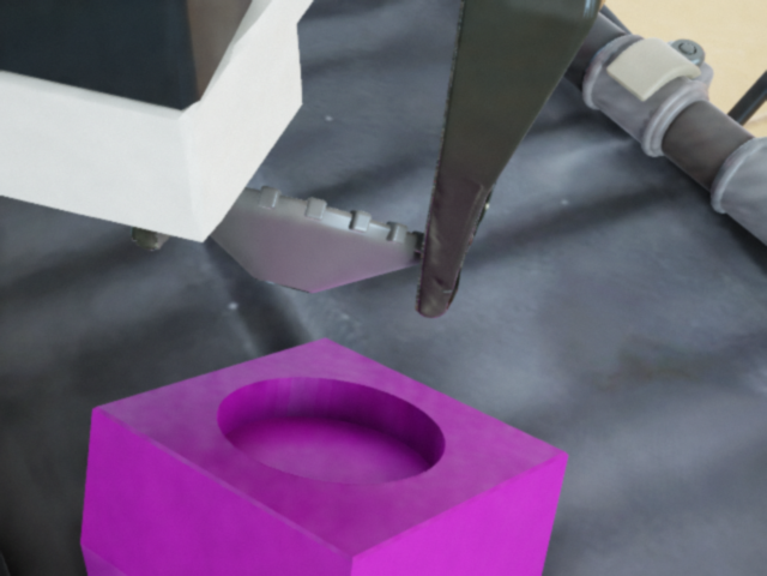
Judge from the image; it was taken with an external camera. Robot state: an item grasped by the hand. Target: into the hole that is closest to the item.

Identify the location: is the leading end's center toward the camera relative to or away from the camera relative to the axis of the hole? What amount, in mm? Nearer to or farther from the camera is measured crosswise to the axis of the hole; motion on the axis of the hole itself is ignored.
away, 5.5 mm
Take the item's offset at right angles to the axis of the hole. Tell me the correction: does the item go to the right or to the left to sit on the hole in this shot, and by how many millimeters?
To the right, 12.8 millimeters
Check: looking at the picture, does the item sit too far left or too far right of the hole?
Too far left
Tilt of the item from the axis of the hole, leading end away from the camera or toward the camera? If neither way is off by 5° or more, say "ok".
toward
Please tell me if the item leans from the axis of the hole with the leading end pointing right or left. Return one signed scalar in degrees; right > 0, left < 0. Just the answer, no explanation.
-5.8
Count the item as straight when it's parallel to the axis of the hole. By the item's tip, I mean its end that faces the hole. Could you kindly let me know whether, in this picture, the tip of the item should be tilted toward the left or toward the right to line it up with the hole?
The tip should be tilted toward the right.
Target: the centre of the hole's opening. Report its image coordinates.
(331, 426)
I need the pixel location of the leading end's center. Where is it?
(283, 286)
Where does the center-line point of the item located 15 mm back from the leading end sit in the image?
(303, 208)
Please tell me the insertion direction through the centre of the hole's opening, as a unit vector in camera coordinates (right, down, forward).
[-0.15, 0.93, 0.34]
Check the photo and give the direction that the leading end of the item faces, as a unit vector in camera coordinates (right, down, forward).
[-0.24, 0.97, -0.04]
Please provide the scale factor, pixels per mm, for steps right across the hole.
5.3
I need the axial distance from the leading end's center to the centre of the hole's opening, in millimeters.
24.7 mm
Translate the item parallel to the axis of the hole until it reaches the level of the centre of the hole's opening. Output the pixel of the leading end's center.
(267, 404)
